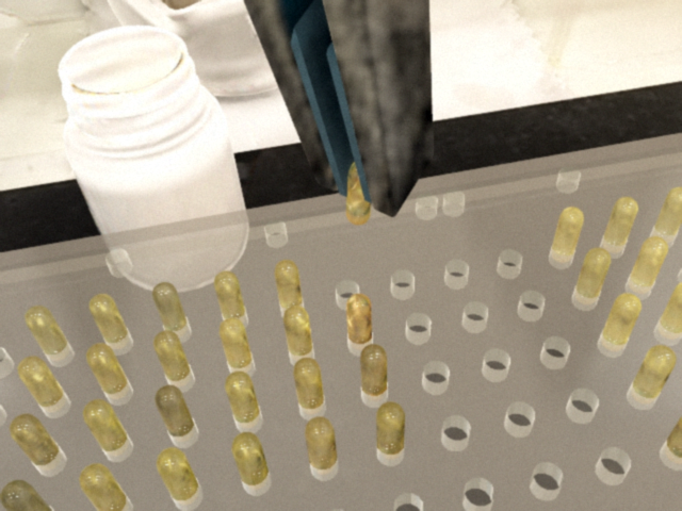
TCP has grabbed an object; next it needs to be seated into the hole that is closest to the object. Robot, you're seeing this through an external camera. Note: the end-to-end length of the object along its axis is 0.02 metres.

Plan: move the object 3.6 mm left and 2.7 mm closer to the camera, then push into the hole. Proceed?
Not yet. Tilt the object's top 3.5° left and 3.0° farther from the camera, pivoting on its lower end. Then make that move, and push it straight in.
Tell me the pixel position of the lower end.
(357, 221)
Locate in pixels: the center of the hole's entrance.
(347, 288)
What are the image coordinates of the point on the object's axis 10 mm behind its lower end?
(359, 192)
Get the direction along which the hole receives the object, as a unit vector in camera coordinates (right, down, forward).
[0.05, 0.68, 0.73]
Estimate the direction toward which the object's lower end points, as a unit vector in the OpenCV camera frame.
[-0.01, 0.64, 0.77]
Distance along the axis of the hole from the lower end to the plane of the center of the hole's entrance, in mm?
22.5 mm
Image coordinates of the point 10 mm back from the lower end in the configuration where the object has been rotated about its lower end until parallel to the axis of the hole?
(356, 191)
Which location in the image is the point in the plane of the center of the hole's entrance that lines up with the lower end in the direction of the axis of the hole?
(360, 280)
